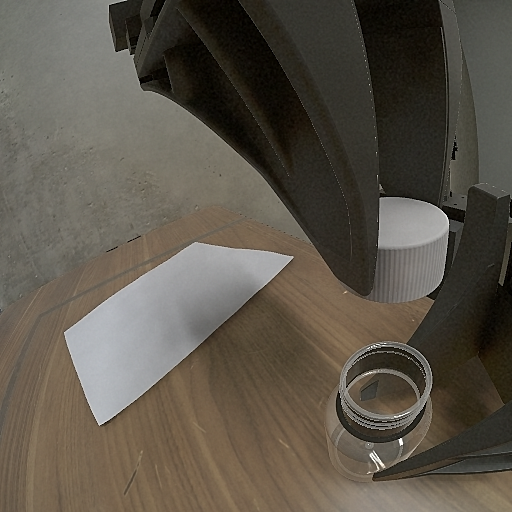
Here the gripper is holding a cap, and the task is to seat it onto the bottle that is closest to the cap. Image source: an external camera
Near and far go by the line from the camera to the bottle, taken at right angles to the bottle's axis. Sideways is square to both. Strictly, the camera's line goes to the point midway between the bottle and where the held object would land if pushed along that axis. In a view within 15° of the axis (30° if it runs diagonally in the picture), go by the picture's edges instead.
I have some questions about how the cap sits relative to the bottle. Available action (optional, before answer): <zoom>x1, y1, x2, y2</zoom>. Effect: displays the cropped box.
<zoom>222, 180, 512, 470</zoom>
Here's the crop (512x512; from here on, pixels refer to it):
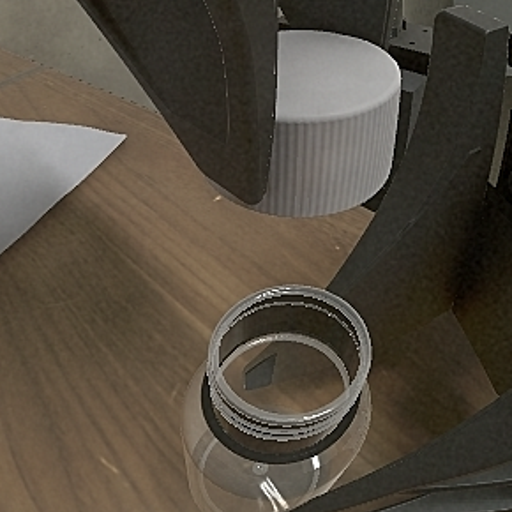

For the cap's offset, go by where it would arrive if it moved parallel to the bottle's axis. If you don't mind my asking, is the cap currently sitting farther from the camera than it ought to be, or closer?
farther

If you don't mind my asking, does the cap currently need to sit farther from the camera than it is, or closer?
closer
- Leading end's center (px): (300, 153)
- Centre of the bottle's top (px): (291, 346)
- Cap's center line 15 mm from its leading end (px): (300, 79)
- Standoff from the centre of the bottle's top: 29.1 mm
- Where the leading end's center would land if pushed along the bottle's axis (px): (292, 263)
